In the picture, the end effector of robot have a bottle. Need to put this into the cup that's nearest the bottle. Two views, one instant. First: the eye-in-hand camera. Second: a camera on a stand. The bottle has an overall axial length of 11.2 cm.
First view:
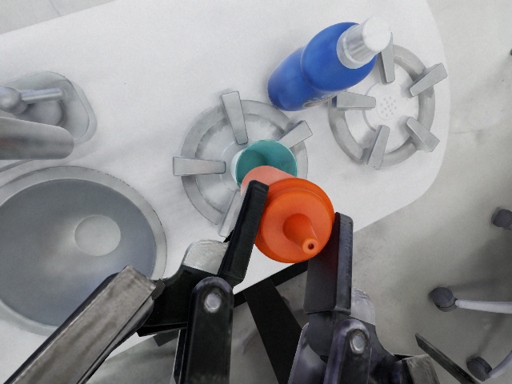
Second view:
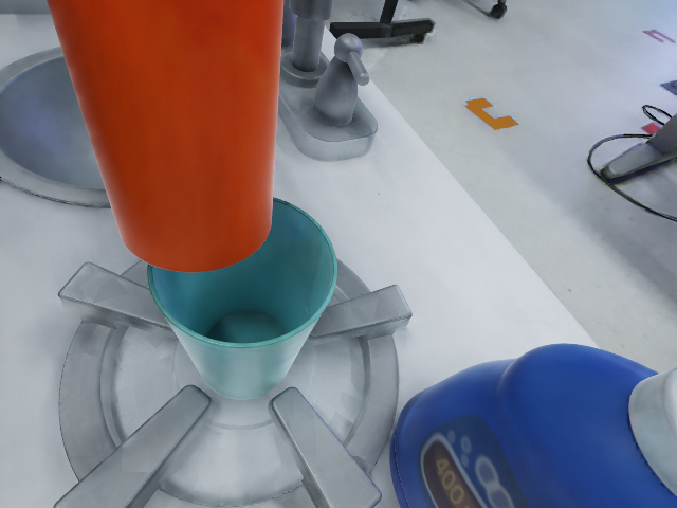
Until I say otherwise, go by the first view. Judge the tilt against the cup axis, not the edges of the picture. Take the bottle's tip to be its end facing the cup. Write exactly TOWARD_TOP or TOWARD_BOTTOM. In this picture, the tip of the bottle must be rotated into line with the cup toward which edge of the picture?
TOWARD_BOTTOM
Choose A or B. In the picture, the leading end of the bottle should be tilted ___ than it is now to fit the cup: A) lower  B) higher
A
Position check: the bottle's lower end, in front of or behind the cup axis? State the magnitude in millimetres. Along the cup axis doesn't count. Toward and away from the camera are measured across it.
In front, 0.2 mm
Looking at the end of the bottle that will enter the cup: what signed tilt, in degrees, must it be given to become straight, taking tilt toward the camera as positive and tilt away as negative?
7°
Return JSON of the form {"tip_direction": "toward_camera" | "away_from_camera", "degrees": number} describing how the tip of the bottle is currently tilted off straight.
{"tip_direction": "away_from_camera", "degrees": 7}
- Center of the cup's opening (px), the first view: (267, 172)
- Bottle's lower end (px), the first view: (264, 190)
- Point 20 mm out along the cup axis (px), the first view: (275, 174)
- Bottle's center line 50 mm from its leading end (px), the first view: (276, 204)
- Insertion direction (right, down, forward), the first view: [-0.23, -0.14, 0.96]
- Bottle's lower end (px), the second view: (199, 221)
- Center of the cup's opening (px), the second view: (248, 259)
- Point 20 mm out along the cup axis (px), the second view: (249, 209)
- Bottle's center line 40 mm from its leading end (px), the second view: (179, 47)
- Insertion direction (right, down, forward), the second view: [-0.20, 0.58, 0.79]
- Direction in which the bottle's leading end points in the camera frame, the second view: [-0.17, 0.69, 0.71]
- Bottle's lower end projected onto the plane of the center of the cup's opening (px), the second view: (202, 243)
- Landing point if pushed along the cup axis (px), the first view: (261, 188)
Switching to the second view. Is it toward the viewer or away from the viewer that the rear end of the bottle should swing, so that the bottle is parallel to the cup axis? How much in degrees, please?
Toward, 8 degrees
